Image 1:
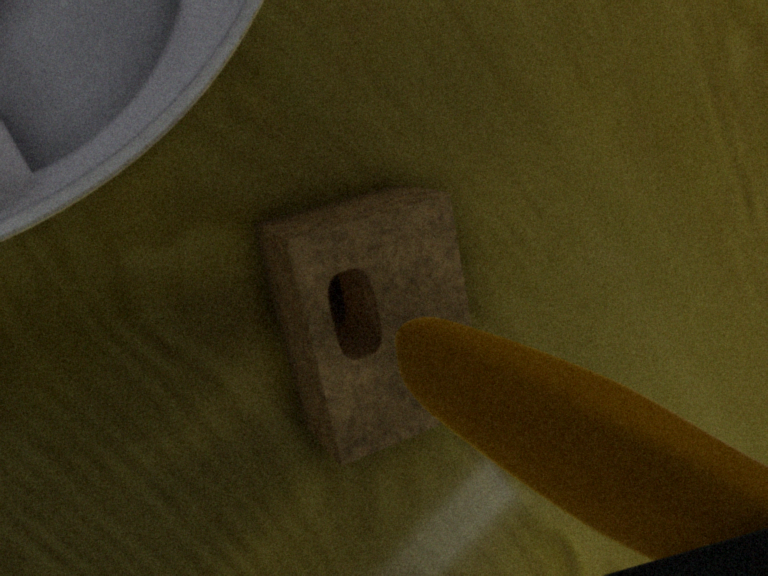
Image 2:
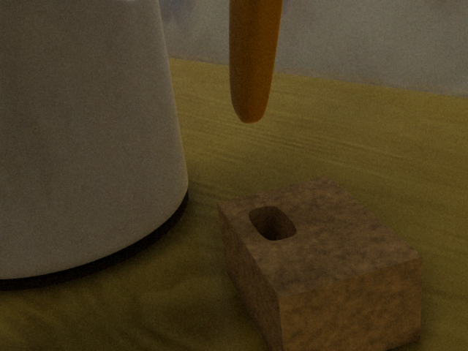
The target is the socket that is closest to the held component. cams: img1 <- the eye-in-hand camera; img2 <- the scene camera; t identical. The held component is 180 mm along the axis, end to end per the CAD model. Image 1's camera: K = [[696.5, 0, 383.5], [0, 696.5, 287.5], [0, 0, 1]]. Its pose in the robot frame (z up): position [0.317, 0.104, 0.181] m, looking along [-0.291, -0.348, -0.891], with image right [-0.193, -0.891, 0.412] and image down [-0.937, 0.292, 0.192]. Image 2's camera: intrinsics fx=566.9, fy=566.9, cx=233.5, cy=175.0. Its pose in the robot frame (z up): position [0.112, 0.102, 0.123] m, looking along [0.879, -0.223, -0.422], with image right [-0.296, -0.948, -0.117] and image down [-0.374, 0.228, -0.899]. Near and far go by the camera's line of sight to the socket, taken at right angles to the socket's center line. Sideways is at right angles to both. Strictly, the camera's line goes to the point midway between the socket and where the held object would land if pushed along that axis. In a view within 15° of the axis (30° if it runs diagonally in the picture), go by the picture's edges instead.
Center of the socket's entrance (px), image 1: [355, 314]
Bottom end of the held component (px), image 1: [404, 349]
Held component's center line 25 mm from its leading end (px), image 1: [493, 396]
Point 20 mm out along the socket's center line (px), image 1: [390, 336]
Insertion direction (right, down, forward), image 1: [-0.41, -0.19, 0.89]
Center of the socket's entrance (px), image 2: [271, 222]
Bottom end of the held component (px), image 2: [246, 119]
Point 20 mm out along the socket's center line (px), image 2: [265, 166]
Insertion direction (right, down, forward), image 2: [0.12, 0.90, 0.42]
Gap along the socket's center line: 35.2 mm
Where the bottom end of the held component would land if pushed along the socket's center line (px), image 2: [258, 221]
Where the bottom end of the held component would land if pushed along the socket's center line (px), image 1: [339, 309]

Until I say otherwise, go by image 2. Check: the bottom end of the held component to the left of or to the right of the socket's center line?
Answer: Left

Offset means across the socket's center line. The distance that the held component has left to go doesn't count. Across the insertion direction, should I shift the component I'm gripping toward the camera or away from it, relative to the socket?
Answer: I should shift it toward the camera.

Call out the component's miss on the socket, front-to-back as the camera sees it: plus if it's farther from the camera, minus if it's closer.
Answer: +1.5 mm

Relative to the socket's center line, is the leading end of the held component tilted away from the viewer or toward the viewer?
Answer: Away

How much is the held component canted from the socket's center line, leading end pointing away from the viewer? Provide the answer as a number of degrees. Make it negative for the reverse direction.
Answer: 3.1

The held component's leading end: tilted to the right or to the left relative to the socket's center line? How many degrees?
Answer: 9.7° left

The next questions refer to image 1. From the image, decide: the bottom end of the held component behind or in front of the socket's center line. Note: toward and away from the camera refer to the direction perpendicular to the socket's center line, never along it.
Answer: In front

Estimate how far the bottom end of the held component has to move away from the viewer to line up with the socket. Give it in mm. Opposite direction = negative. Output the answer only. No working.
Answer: 4.4
